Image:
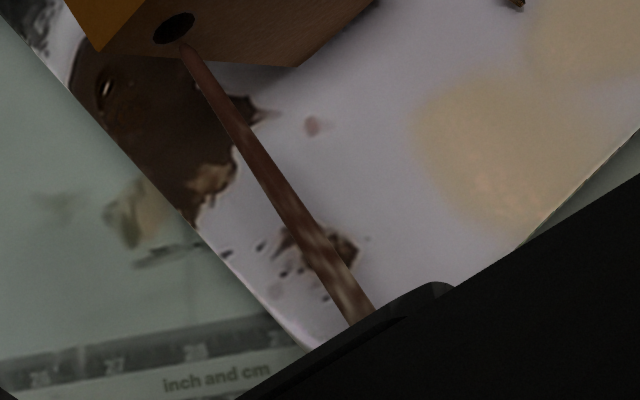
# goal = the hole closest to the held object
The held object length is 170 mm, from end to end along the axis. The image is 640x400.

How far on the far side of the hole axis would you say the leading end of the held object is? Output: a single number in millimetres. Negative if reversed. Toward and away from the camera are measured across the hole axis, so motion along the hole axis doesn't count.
+5.9
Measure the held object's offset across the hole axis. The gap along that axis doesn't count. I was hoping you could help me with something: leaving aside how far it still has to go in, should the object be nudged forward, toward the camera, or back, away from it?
forward
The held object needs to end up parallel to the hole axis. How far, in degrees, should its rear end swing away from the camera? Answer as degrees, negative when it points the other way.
-4
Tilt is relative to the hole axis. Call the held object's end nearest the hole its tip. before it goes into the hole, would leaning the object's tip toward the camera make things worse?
yes
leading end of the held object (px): [182, 45]
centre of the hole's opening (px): [174, 28]
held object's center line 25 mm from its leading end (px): [256, 156]
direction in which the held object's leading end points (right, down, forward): [-0.55, -0.83, 0.07]
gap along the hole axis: 0.8 mm
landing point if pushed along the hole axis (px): [180, 42]
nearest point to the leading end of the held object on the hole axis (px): [176, 32]
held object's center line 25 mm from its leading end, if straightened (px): [255, 154]
